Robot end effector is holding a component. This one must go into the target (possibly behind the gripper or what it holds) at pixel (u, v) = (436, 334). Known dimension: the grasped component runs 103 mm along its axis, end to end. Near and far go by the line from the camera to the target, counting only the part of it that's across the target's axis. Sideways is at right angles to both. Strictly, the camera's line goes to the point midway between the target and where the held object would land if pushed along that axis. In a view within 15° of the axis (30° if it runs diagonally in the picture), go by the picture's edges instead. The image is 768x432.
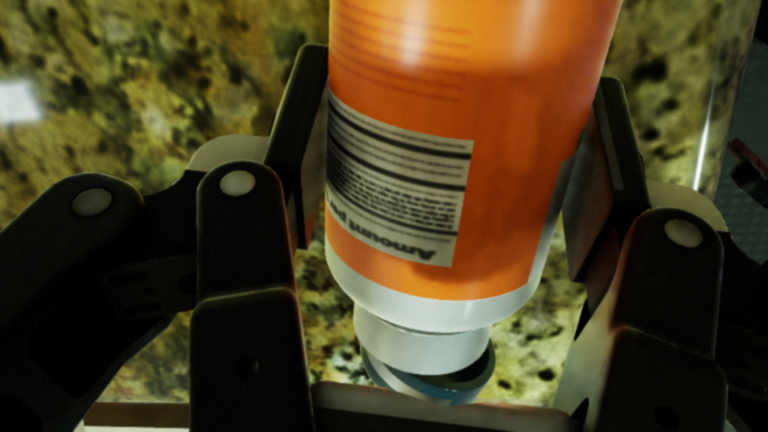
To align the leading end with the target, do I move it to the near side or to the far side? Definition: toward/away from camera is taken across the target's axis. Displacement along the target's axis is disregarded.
Far side
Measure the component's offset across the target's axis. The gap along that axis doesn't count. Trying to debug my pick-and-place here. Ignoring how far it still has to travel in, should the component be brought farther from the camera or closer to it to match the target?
Farther
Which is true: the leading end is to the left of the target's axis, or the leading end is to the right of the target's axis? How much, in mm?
5 mm left
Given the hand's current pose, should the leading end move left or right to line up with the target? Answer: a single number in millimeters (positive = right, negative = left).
5
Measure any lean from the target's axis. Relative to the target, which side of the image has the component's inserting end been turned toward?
Right
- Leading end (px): (421, 321)
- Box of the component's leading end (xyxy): [353, 278, 489, 374]
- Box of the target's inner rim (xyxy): [381, 291, 488, 382]
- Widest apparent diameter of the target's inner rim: 119 px
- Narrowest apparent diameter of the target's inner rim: 75 px
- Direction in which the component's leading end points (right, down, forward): [-0.08, 0.84, 0.54]
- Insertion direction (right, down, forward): [-0.35, 0.78, 0.52]
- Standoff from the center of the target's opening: 18 mm
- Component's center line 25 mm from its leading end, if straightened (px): (462, 248)
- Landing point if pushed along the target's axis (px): (395, 367)
